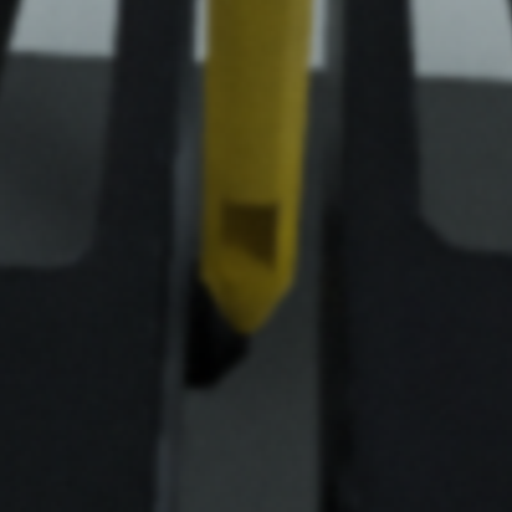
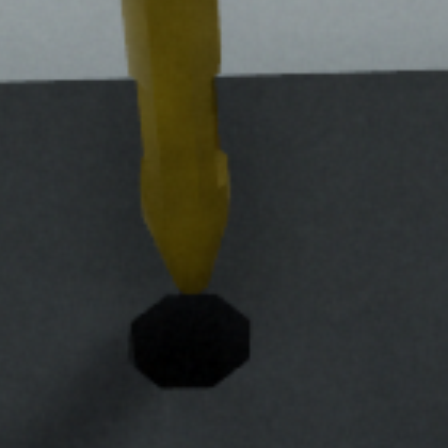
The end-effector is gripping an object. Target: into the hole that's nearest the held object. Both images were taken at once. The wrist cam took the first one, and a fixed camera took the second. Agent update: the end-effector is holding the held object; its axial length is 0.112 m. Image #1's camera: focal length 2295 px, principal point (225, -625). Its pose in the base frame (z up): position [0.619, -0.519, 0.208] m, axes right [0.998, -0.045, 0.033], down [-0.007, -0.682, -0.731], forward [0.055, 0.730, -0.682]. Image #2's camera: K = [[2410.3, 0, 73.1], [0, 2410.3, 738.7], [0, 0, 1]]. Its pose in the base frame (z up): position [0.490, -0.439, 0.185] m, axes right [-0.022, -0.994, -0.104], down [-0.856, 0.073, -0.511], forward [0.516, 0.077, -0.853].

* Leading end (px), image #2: (192, 283)
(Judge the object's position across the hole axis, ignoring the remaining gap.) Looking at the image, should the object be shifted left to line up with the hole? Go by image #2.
Yes
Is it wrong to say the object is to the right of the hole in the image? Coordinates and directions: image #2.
No
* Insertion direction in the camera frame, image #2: [0.10, 0.51, 0.85]
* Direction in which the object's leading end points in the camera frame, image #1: [-0.01, 0.73, 0.69]
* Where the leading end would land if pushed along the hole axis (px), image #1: (244, 328)
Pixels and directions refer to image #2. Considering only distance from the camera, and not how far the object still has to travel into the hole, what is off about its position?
It is too far from the camera
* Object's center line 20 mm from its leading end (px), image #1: (251, 198)
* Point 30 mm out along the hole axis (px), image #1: (195, 135)
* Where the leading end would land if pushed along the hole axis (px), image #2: (194, 298)
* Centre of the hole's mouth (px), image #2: (189, 341)
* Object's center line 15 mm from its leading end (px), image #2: (182, 161)
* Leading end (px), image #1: (245, 317)
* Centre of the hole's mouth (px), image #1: (186, 322)
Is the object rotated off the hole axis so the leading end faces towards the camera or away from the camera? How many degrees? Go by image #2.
1.1 degrees away
